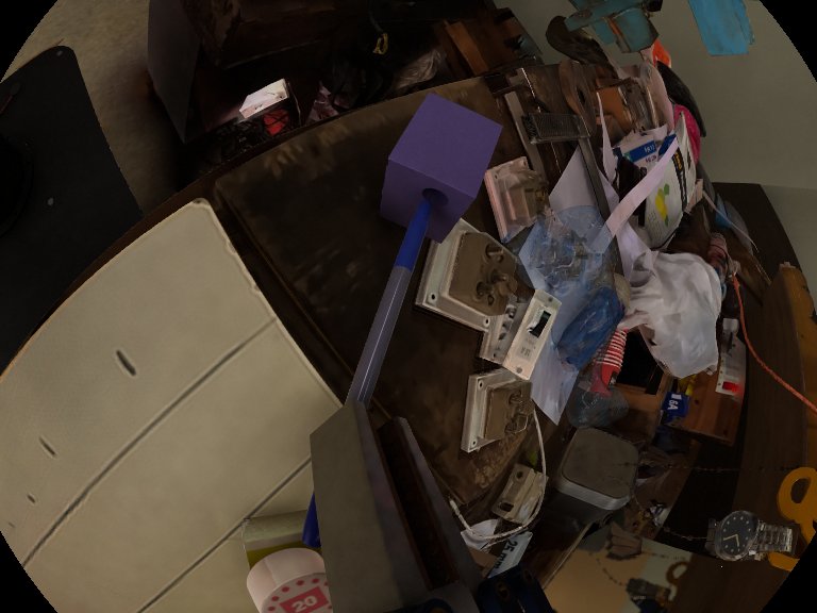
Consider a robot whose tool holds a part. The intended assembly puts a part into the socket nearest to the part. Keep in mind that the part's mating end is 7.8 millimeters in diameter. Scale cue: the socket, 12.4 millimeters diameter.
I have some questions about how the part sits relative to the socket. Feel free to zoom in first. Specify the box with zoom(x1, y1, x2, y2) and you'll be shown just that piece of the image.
zoom(380, 170, 500, 290)
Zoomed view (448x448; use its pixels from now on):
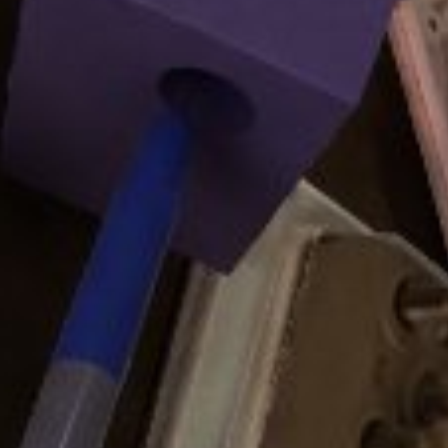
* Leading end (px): (173, 128)
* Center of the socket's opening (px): (206, 101)
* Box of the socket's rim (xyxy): [157, 66, 256, 133]
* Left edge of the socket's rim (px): (157, 78)
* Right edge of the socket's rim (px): (254, 123)
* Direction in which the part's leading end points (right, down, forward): [0.28, -0.87, 0.40]
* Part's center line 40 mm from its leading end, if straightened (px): (39, 421)
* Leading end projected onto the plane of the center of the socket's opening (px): (182, 107)
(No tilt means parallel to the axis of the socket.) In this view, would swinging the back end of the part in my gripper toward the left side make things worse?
No
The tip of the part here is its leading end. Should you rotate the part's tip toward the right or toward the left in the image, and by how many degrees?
Toward the right, 4°
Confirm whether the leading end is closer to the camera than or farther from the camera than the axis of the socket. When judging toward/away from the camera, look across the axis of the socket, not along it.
Farther
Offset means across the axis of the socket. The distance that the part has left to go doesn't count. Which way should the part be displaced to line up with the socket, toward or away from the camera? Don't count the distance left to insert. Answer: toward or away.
toward
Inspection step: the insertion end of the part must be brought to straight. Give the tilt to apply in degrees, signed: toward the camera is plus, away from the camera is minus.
12°
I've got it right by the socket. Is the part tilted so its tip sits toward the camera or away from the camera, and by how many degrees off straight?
Tip away from the camera, 12°
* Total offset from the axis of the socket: 4 mm
